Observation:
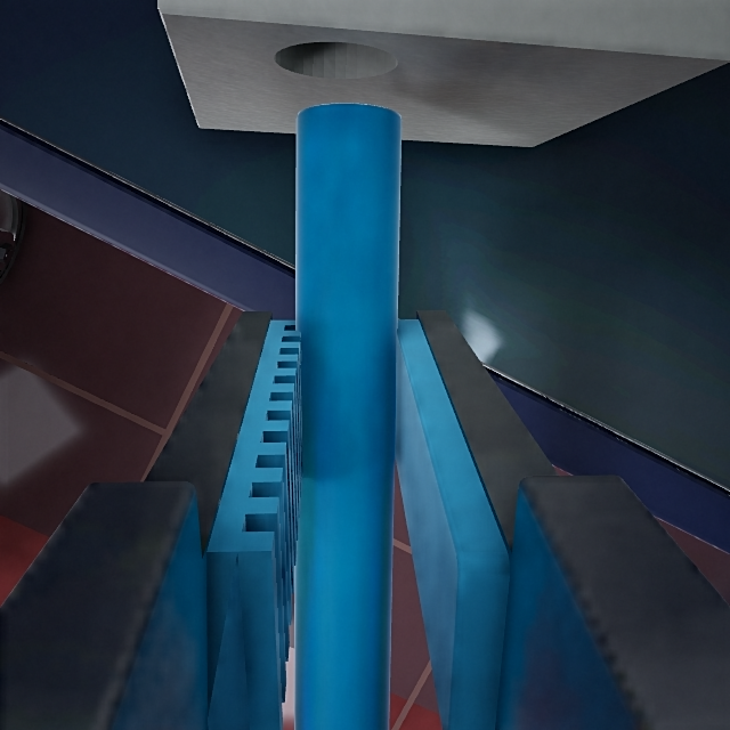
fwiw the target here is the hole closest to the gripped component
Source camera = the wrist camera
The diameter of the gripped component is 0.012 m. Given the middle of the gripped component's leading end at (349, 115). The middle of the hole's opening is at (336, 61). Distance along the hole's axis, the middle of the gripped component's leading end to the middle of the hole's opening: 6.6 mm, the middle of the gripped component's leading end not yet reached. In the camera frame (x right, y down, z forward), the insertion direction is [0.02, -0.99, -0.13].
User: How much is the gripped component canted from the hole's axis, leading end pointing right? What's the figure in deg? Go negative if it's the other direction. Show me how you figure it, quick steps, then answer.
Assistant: Leading end at (349, 115)
50 mm back along its center line: (344, 537)
If it were straight, that would be at (340, 536)
The difference has a component of 3.7 px right
At about 8.14 px/mm, that's 3.7 / 8.14 = 0.5 mm
Its back end leans asin(0.5 / 50) = 1° that way, so its leading end points left
Answer: -1

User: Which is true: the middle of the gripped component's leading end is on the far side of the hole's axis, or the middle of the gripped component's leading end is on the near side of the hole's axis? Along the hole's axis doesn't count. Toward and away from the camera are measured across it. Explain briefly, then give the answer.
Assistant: Leading end at (349, 115), hole at (336, 61)
Gap along the axis ≈ 6.6 mm
Pushed straight in, it lands at (350, 54)
Its miss has a component of 8.0 px to the near side
Scale that way ≈ 2.62 px/mm
Offset = 8.0 / 2.62 = 3.1 mm
Answer: Near side

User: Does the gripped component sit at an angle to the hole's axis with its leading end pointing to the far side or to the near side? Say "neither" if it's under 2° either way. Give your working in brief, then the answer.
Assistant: Leading end at (349, 115)
50 mm back along its center line: (344, 537)
If it were straight, that would be at (340, 536)
The difference has a component of 1.2 px to the near side
At about 3.03 px/mm, that's 1.2 / 3.03 = 0.4 mm
Its back end leans asin(0.4 / 50) = 0° that way
Answer: neither

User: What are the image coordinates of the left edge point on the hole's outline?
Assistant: (274, 59)

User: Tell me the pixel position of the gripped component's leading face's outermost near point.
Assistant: (350, 102)

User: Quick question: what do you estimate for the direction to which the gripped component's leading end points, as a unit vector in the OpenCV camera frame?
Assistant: [0.02, -0.99, -0.12]

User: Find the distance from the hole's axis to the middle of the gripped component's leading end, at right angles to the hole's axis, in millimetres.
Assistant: 3.5 mm
